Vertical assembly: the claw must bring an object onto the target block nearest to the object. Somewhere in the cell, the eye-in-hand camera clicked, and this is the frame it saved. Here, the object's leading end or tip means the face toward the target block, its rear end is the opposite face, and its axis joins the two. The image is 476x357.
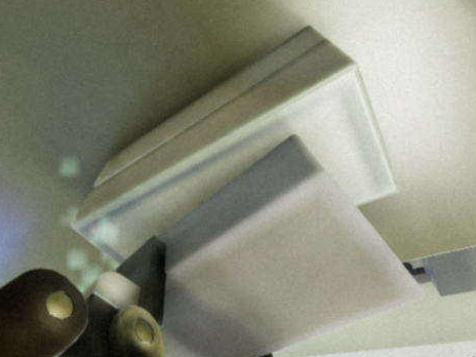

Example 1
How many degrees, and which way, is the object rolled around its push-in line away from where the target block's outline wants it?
9° counterclockwise.
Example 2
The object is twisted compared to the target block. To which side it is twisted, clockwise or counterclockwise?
Counterclockwise
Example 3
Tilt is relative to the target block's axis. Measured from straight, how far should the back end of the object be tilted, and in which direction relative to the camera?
10°, away from the camera
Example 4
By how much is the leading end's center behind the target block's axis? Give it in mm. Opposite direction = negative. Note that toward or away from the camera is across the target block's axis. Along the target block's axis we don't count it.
24.7
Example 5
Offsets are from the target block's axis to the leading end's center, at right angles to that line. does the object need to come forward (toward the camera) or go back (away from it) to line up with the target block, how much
forward, 24.7 mm
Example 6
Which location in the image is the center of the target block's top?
[206, 213]
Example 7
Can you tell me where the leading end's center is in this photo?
[199, 270]
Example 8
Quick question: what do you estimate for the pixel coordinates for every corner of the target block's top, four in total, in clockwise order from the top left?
[67, 226], [358, 58], [404, 193], [138, 281]
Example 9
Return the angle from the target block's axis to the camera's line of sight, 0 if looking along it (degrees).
43 deg
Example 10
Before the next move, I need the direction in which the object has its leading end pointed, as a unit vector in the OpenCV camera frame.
[0.15, -0.51, 0.85]
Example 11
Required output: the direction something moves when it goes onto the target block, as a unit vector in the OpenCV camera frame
[0.15, -0.66, 0.74]
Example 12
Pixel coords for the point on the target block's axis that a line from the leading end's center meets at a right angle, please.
[204, 233]
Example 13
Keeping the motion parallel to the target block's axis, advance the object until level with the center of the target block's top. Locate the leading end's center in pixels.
[201, 251]
